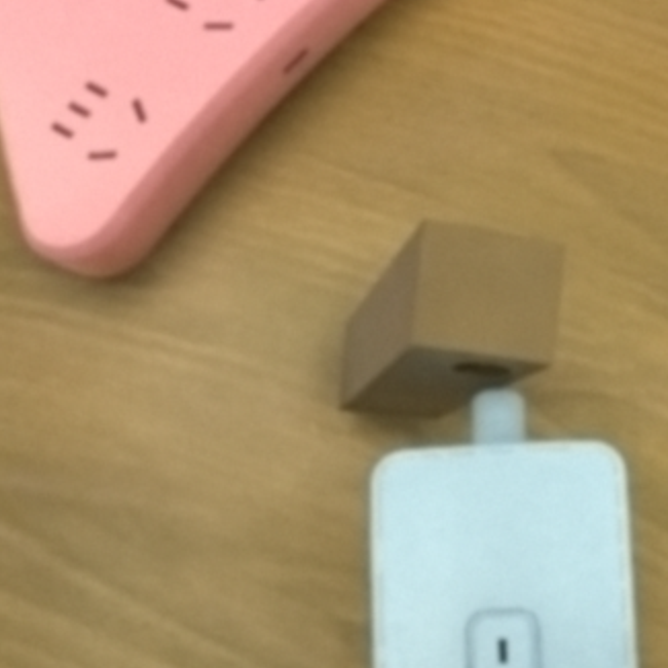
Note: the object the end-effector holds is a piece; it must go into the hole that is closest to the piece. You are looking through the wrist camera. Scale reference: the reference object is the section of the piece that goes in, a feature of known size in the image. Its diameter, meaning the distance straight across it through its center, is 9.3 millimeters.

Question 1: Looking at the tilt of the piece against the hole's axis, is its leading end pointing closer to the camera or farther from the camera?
Farther
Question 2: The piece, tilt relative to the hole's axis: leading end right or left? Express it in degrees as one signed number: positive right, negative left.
-6
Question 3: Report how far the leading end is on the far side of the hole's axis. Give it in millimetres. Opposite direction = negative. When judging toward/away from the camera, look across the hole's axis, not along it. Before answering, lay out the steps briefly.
Leading end at (497, 398), hole at (481, 369)
Gap along the axis ≈ 3.6 mm
Pushed straight in, it lands at (499, 380)
Its miss has a component of 10.0 px farther from the camera
Scale that way ≈ 1.14 px/mm
Offset = 10.0 / 1.14 = 8.8 mm
Answer: 8.8
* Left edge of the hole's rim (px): (450, 367)
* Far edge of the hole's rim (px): (480, 375)
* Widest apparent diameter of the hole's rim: 60 px
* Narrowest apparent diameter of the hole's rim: 13 px
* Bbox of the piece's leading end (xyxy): [471, 388, 523, 409]
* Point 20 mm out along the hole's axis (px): (471, 478)
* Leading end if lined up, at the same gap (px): (479, 388)
